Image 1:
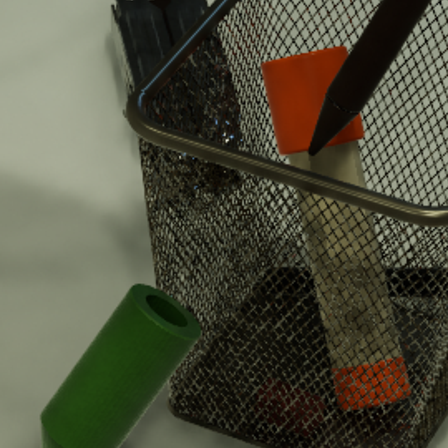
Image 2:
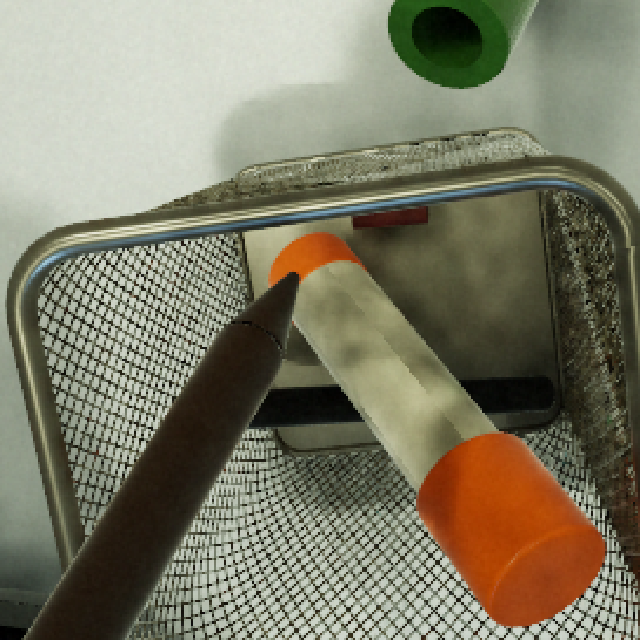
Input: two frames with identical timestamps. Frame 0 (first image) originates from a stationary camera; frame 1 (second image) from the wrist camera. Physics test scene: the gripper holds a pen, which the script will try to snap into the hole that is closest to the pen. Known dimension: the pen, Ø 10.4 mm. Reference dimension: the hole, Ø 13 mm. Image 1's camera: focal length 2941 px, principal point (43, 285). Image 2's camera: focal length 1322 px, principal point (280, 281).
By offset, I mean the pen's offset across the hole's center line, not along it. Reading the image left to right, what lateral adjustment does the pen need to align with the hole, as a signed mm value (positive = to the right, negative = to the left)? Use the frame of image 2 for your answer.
+2 mm
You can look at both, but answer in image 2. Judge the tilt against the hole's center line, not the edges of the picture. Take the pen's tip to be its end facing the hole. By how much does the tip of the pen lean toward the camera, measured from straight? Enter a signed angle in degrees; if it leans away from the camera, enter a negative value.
-6°
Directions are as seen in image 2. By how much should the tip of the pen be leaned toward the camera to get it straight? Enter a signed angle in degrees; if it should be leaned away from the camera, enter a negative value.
6°
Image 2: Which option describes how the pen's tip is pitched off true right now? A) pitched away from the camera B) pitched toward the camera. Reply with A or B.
A
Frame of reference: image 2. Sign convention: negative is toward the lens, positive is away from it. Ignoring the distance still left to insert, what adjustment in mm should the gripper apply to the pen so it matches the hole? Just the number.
-7
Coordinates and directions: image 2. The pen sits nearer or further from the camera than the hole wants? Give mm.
Further, 7 mm.
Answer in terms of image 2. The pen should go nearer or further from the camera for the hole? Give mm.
Nearer, 7 mm.
